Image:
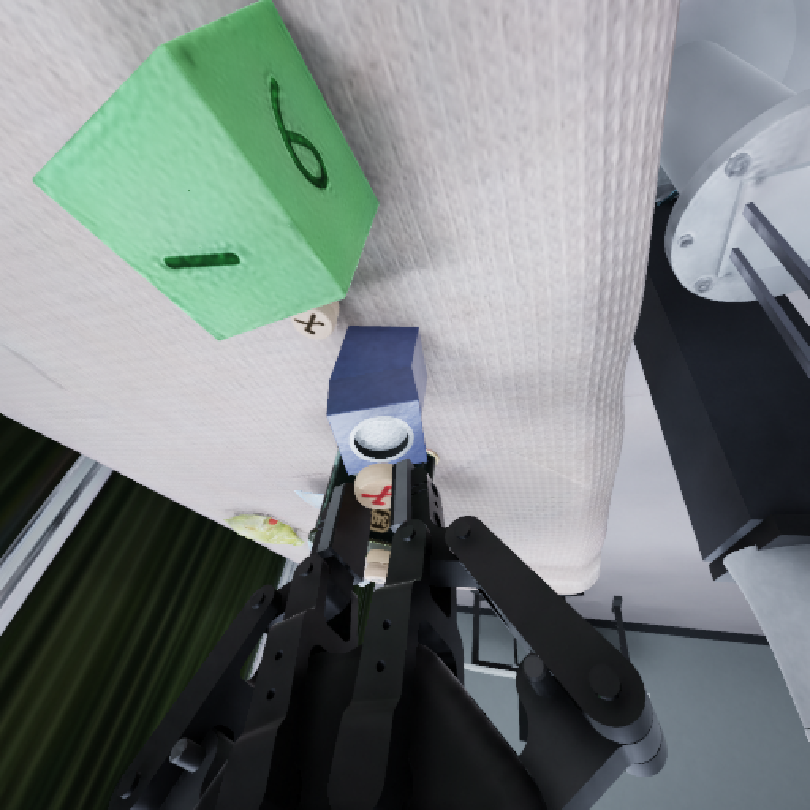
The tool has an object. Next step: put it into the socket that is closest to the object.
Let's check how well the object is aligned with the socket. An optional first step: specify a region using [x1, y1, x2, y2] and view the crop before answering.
[320, 390, 480, 550]
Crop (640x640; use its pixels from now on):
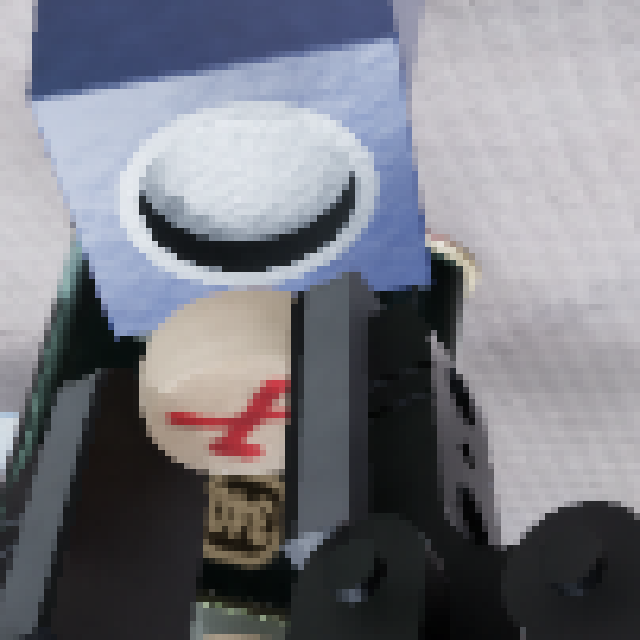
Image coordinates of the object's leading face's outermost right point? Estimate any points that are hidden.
[350, 337]
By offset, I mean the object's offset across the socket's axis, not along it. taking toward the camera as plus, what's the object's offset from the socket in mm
+3.5 mm
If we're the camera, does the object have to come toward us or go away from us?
away from us
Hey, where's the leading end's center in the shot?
[248, 346]
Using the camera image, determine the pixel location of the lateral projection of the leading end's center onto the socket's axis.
[263, 364]
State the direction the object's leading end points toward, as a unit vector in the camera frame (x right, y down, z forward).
[-0.11, -0.68, 0.73]
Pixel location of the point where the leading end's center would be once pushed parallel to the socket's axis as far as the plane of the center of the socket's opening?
[235, 181]
